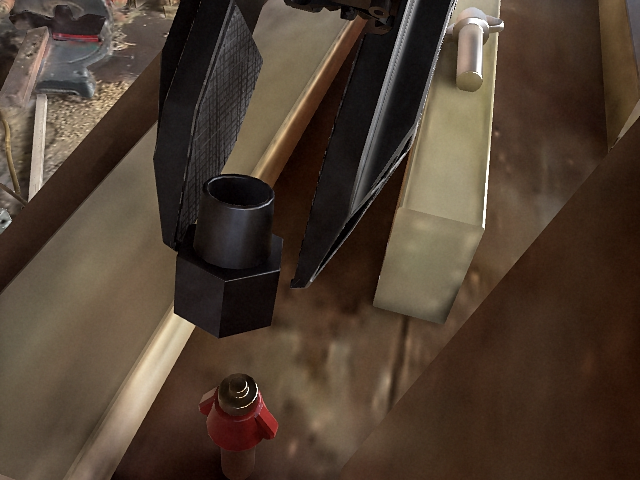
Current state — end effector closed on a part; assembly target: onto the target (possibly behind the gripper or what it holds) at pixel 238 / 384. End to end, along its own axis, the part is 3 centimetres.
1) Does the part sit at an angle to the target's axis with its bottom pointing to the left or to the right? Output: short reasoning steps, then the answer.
Bottom at [226, 302]
30 mm back along its center line: [239, 189]
If it were straight, that would be at [224, 207]
The difference has a component of 15.1 px to the right
At about 5.07 px/mm, that's 15.1 / 5.07 = 3.0 mm
Its back end leans asin(3.0 / 30) = 6° that way, so its bottom points to the left
Answer: left
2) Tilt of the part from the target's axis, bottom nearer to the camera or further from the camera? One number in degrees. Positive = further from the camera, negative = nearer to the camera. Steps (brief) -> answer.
Bottom at [226, 302]
30 mm back along its center line: [239, 189]
If it were straight, that would be at [224, 207]
The difference has a component of 21.6 px further from the camera
At about 3.34 px/mm, that's 21.6 / 3.34 = 6.5 mm
Its back end leans asin(6.5 / 30) = 13° that way, so its bottom points nearer to the camera
Answer: -13
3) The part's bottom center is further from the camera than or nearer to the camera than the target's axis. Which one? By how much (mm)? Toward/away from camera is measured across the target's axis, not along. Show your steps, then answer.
Bottom at [226, 302], target at [238, 384]
Gap along the axis ≈ 31.8 mm
Pushed straight on, it lands at [227, 375]
Its miss has a component of 9.4 px further from the camera
Scale that way ≈ 3.28 px/mm
Offset = 9.4 / 3.28 = 2.9 mm
Answer: further, 2.9 mm
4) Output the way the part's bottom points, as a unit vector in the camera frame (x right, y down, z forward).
[-0.18, 0.83, 0.53]
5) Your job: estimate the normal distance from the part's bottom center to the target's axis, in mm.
4.0 mm
